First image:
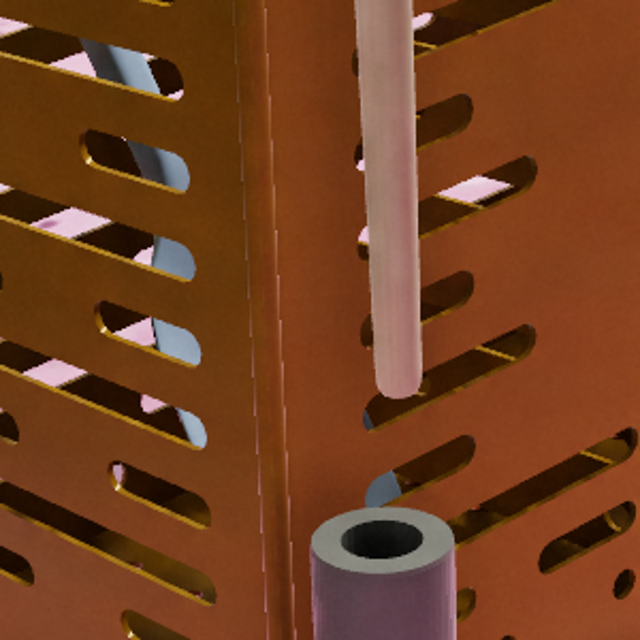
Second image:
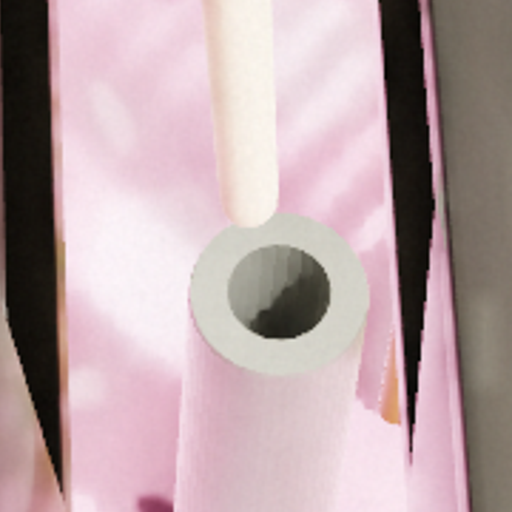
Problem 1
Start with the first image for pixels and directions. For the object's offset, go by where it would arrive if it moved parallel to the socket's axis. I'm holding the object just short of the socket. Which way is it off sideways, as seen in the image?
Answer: Right.

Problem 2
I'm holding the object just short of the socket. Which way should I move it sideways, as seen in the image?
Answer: Left.

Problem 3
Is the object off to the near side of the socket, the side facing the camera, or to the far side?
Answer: near

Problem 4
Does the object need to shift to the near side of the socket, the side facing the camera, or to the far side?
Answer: far

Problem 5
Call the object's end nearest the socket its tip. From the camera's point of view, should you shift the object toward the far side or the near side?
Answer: The far side

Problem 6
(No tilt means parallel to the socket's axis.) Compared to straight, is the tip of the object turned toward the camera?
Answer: No

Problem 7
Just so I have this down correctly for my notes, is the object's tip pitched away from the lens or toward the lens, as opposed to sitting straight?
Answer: Away

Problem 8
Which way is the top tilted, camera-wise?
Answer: Toward the camera.
